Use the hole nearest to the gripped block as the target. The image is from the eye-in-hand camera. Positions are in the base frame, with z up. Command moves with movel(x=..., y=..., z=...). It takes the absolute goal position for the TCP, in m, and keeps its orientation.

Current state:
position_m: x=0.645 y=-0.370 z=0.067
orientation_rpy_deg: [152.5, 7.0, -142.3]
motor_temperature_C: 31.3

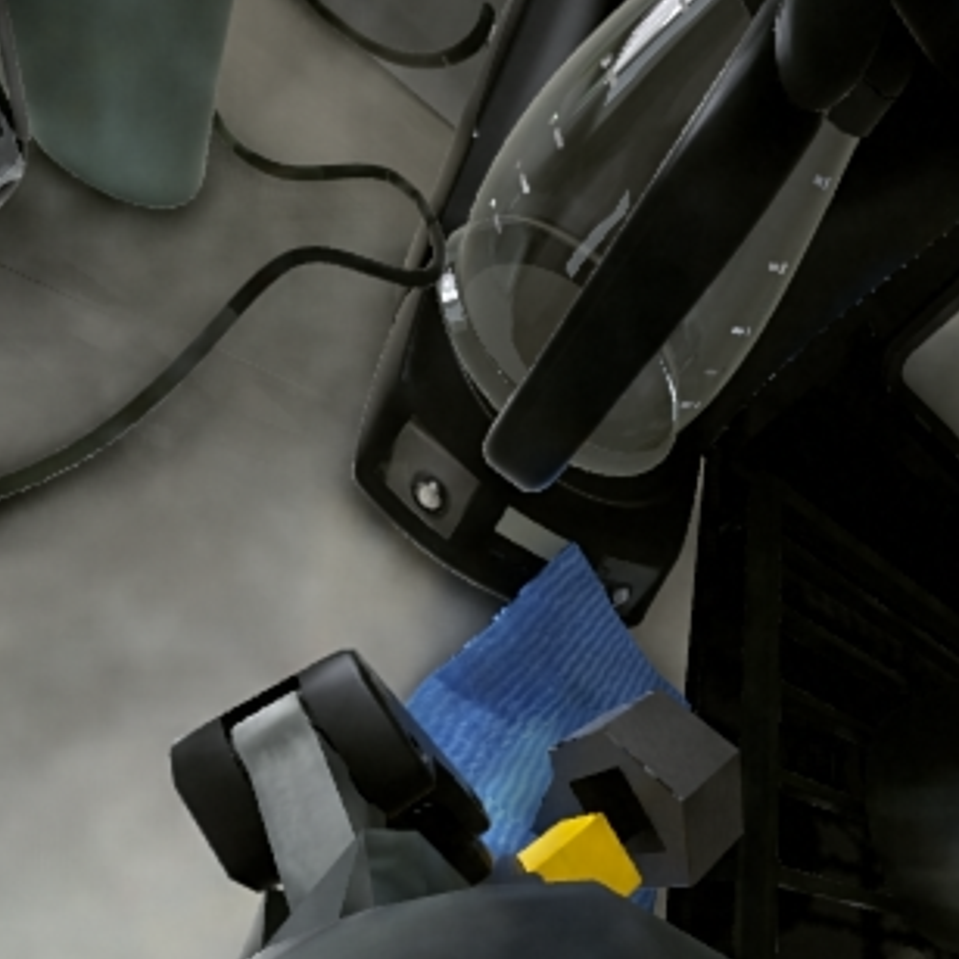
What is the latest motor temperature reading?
31.3 C
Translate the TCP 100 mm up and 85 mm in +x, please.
movel(x=0.730, y=-0.370, z=0.167)
